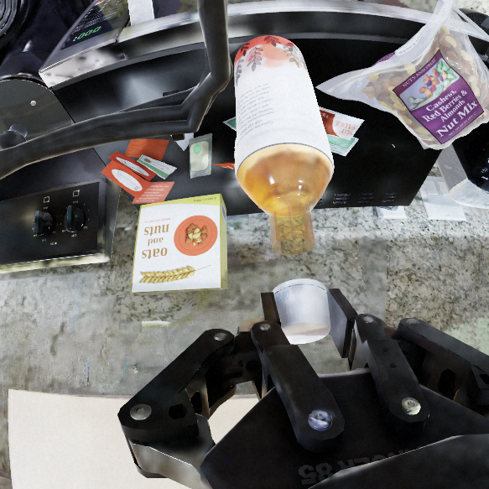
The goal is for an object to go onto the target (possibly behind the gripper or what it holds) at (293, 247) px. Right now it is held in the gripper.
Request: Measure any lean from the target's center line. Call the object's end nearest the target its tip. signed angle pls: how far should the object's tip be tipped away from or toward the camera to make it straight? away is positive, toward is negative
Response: -13°

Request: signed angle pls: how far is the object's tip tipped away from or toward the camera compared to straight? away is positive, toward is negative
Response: +13°

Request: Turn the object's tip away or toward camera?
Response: toward
